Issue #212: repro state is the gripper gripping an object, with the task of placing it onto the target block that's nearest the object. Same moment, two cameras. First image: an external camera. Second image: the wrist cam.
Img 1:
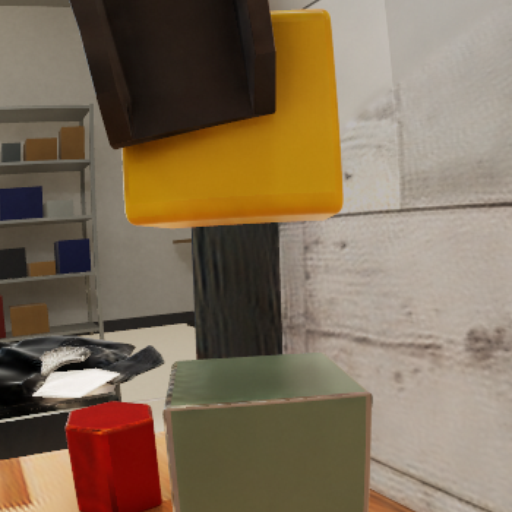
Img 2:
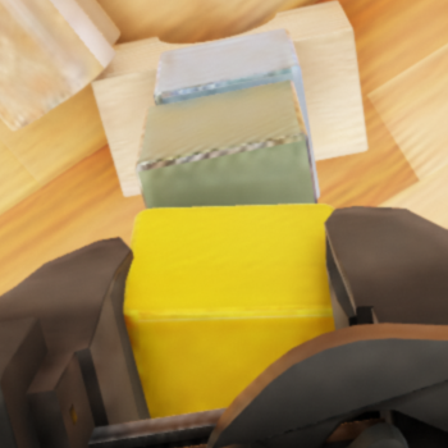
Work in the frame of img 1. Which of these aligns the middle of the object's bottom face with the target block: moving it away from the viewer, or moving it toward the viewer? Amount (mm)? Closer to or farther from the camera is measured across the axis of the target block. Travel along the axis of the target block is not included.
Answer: 0 mm
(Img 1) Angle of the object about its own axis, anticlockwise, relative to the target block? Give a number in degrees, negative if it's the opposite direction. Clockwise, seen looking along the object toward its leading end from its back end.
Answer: -9.6
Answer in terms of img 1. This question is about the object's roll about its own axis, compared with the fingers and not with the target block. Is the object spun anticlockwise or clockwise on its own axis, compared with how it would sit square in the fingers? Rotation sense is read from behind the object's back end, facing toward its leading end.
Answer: clockwise
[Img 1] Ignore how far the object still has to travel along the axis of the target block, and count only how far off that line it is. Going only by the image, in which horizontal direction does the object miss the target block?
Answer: Leftward
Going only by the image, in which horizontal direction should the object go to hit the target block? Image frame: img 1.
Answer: Rightward
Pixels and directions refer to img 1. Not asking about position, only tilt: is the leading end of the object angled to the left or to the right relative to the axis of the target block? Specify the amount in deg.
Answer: right, 0.5 degrees
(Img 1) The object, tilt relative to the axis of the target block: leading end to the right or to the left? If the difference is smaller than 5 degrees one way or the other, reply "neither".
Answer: neither
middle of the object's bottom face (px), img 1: (241, 221)
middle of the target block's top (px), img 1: (258, 374)
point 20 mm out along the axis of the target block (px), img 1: (253, 250)
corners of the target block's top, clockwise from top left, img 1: (171, 360), (325, 350), (375, 392), (160, 407)
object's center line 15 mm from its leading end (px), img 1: (236, 127)
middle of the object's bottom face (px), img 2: (237, 290)
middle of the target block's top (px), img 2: (236, 226)
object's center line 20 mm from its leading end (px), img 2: (240, 368)
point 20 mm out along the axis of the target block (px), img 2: (239, 284)
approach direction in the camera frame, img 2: [-0.03, -0.52, 0.85]
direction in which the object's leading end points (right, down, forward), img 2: [-0.03, -0.52, 0.86]
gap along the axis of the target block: 25 mm
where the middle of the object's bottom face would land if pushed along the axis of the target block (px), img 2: (233, 218)
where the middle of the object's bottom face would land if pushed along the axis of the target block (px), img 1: (248, 375)
